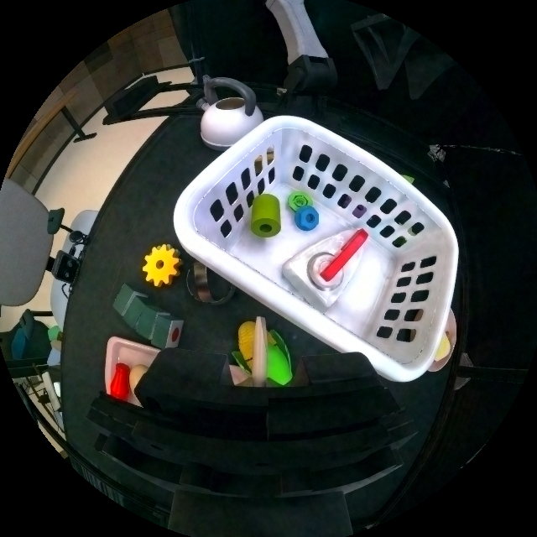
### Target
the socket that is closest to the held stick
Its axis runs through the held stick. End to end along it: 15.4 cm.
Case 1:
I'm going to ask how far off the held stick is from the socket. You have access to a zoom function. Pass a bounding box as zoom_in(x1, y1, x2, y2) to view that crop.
zoom_in(150, 200, 370, 420)
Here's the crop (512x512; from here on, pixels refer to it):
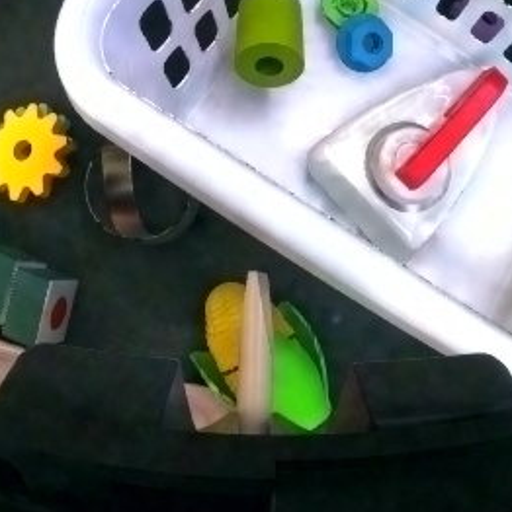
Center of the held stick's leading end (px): [258, 272]
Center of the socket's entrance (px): [269, 66]
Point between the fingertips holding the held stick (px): [252, 420]
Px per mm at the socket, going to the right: 2.2
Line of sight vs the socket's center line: 49 degrees
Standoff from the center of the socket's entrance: 96.0 mm
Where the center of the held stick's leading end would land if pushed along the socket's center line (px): [262, 62]

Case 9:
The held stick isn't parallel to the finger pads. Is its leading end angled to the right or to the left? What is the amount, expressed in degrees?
0 degrees

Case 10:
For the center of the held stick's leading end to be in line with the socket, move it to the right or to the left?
Right

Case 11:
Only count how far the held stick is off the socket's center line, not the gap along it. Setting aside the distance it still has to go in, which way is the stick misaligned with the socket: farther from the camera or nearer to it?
Nearer

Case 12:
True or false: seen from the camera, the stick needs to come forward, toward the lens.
False

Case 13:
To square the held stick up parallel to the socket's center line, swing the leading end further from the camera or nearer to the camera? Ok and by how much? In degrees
11 degrees further

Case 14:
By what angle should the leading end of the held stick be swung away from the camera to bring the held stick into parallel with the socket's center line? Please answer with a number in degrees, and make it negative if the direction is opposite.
+11

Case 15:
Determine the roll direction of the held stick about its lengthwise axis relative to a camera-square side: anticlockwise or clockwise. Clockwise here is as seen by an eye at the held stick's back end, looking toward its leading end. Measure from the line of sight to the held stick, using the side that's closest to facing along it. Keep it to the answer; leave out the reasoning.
Anticlockwise
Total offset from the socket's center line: 4.0 mm
